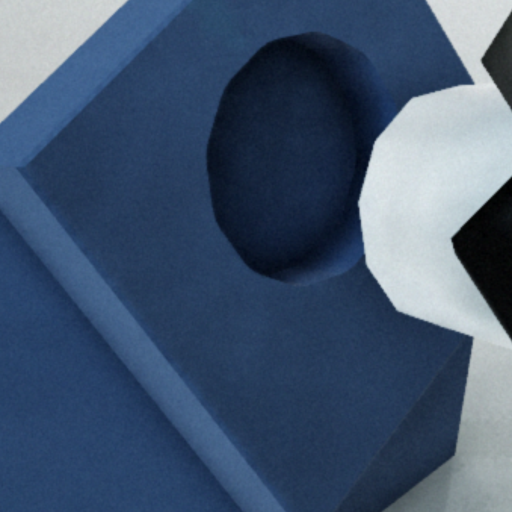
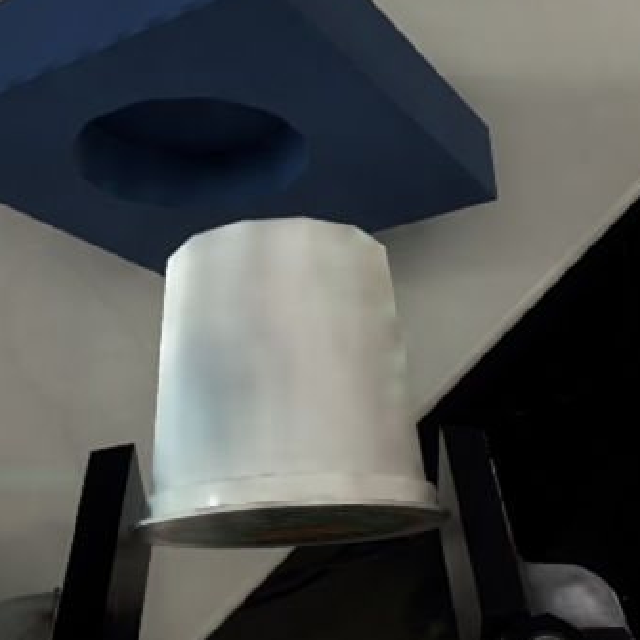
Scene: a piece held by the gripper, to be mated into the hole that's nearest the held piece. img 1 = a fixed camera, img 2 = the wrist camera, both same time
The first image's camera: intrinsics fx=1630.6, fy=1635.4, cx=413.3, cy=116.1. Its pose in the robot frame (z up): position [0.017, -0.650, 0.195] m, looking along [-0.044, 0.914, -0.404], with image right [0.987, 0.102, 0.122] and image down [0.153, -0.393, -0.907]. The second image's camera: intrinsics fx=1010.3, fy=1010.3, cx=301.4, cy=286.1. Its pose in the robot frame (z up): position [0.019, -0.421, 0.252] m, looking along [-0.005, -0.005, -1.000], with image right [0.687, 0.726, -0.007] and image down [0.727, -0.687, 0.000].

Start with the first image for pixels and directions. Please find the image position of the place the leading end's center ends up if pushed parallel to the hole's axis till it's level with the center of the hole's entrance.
(379, 198)
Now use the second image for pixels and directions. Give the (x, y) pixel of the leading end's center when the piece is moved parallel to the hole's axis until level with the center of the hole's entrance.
(274, 180)
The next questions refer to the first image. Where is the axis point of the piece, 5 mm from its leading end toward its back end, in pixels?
(466, 207)
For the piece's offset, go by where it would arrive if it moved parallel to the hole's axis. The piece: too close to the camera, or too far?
Too far
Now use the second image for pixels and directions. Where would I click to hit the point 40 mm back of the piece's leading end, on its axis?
(288, 494)
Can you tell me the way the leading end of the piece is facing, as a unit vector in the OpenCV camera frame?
[-0.05, -0.94, 0.35]
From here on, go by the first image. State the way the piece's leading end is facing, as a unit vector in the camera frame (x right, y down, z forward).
[-0.69, -0.03, 0.72]
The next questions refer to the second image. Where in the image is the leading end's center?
(277, 259)
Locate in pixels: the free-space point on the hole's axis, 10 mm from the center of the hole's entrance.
(191, 213)
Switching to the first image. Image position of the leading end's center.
(443, 205)
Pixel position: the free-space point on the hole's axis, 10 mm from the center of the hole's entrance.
(351, 162)
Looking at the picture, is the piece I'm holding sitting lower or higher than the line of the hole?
lower
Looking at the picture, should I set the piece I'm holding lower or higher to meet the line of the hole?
higher
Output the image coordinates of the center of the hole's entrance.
(309, 158)
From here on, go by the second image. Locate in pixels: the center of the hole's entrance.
(191, 159)
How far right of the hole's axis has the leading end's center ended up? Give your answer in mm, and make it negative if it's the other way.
14.1
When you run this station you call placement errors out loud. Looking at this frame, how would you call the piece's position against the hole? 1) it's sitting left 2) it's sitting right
2
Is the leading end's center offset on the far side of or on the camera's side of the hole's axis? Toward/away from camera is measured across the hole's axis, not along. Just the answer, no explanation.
Far side
